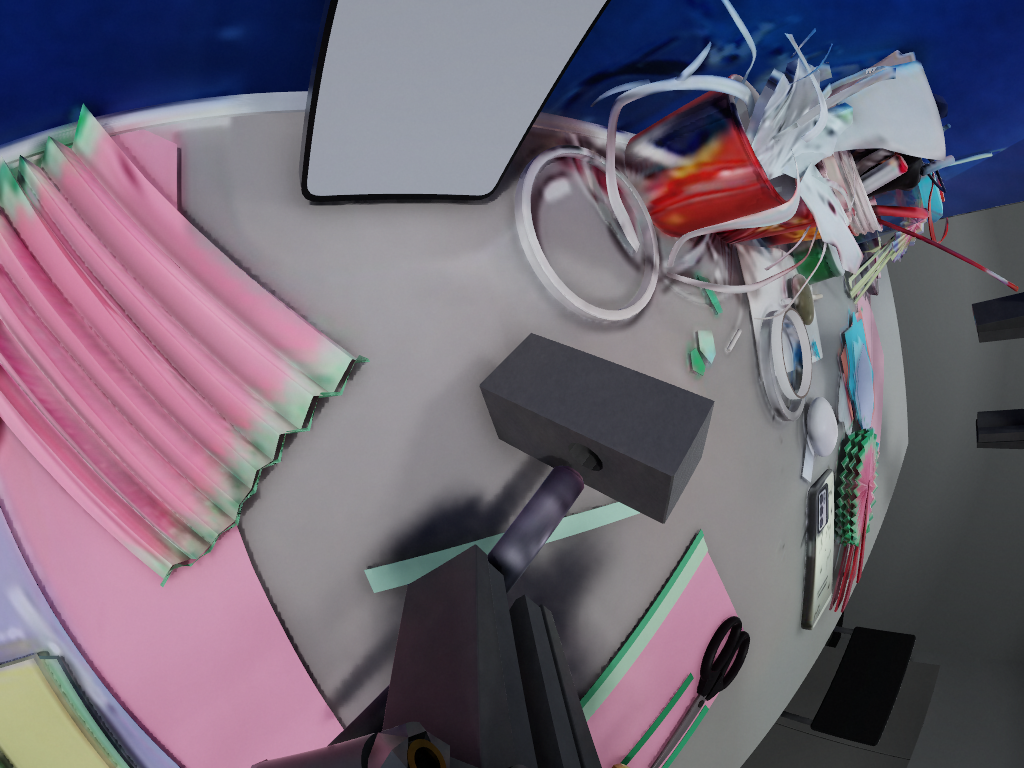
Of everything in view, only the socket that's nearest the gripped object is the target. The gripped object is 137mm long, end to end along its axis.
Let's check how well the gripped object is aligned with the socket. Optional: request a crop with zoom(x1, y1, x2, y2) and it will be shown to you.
zoom(490, 410, 660, 580)
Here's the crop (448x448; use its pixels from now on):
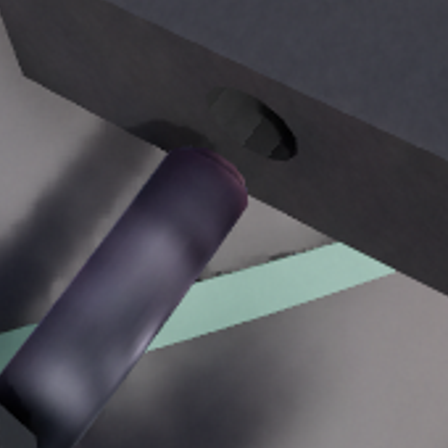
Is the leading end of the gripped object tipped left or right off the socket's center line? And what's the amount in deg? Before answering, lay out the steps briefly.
Leading end at [216, 168]
30 mm back along its center line: [61, 374]
If it were straight, that would be at [56, 371]
The difference has a component of 5.0 px right
At about 9.37 px/mm, that's 5.0 / 9.37 = 0.5 mm
Its tail end leans asin(0.5 / 30) = 1° that way, so its leading end points left
Final answer: left, 1°
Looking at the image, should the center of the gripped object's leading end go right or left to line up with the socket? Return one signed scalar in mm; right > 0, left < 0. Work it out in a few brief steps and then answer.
Leading end at [216, 168], socket at [251, 124]
Gap along the axis ≈ 7.1 mm
Pushed straight in, it lands at [250, 124]
Its miss has a component of 0.9 px left
Scale that way ≈ 8.45 px/mm
Offset = 0.9 / 8.45 = 0.1 mm
Final answer: +0.1
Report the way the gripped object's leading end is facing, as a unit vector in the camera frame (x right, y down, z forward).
[0.60, -0.65, 0.47]
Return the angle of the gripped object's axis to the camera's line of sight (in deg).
66°
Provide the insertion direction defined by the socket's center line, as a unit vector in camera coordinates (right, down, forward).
[0.61, -0.65, 0.46]
